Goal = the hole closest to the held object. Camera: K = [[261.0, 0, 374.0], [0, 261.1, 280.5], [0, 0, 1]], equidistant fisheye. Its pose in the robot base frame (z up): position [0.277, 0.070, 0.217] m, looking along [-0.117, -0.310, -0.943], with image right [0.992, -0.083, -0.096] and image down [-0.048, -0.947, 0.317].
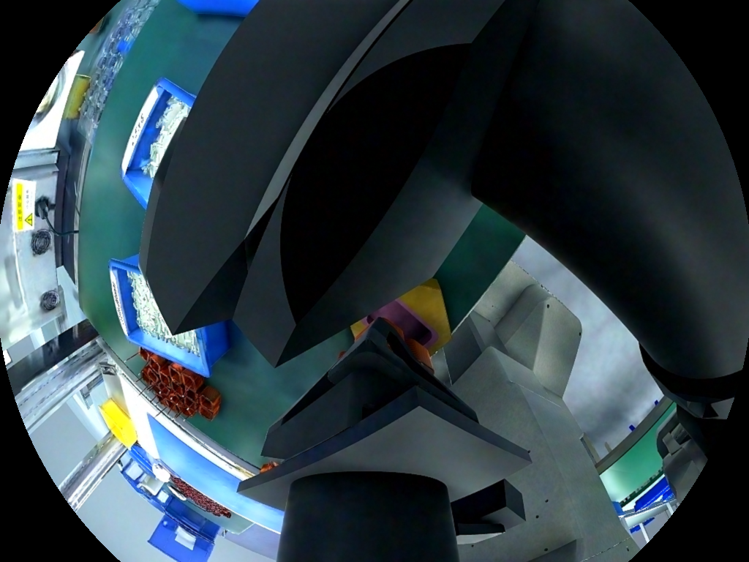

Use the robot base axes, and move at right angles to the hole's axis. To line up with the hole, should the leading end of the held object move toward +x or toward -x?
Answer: +x
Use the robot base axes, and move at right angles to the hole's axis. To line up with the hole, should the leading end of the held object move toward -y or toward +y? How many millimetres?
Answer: 3 mm -y
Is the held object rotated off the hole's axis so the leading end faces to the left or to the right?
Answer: Left
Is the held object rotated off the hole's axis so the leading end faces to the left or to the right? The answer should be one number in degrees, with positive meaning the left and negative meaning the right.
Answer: 8
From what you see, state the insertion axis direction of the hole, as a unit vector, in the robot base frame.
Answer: [0.00, 0.00, -1.00]
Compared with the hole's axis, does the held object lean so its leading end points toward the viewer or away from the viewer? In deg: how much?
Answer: 7° toward
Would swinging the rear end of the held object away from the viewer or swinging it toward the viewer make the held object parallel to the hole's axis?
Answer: Toward
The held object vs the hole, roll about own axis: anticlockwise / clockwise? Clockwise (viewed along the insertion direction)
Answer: Clockwise
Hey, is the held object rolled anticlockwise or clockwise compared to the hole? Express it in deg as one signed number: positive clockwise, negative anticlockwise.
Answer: 2
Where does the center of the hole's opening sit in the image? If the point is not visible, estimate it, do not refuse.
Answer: (399, 327)
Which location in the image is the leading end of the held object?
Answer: (392, 346)
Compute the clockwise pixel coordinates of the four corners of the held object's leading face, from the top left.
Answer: (350, 340), (380, 313), (431, 352), (402, 374)
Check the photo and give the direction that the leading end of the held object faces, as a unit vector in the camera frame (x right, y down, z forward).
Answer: [-0.05, -0.44, 0.90]
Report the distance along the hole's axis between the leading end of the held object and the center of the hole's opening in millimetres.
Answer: 33 mm
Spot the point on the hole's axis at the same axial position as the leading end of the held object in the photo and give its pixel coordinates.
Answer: (399, 349)
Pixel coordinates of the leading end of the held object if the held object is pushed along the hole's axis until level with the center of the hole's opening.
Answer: (394, 325)
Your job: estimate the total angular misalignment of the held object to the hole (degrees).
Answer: 11
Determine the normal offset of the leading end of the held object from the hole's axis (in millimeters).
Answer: 5
